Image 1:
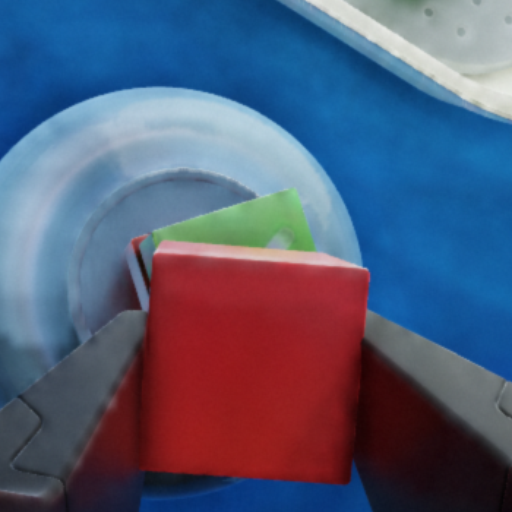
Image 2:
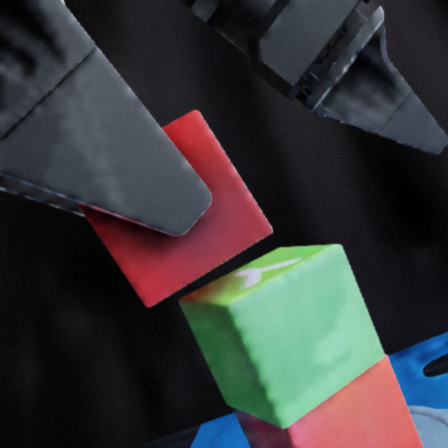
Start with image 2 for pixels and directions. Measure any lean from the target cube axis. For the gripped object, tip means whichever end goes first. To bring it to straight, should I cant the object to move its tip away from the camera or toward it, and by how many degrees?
Tip away from the camera, 8°
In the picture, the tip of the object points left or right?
right
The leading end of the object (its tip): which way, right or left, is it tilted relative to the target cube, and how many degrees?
Right, 9°
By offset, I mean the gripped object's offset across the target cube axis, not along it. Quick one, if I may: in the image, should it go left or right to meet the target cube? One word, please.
right
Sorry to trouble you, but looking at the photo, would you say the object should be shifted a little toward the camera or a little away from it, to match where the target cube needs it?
toward
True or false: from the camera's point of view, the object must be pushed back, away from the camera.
False
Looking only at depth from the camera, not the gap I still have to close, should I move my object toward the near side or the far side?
Toward the near side.
